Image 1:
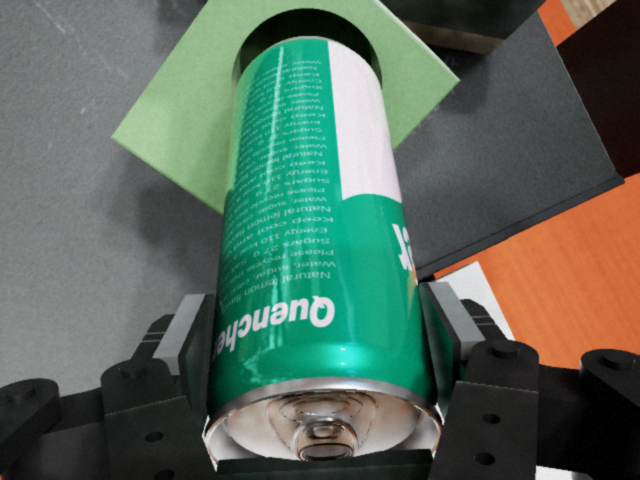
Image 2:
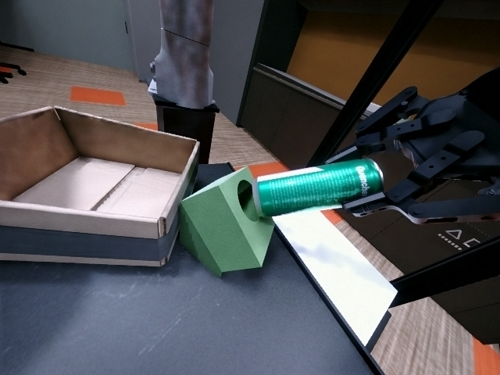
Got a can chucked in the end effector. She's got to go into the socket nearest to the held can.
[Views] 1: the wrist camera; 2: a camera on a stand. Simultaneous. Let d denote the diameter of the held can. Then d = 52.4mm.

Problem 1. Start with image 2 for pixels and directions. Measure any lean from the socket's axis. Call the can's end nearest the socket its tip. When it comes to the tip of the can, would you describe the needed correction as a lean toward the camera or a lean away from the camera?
Away

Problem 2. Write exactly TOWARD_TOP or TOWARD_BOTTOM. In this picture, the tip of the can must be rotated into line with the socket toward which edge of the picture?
TOWARD_BOTTOM
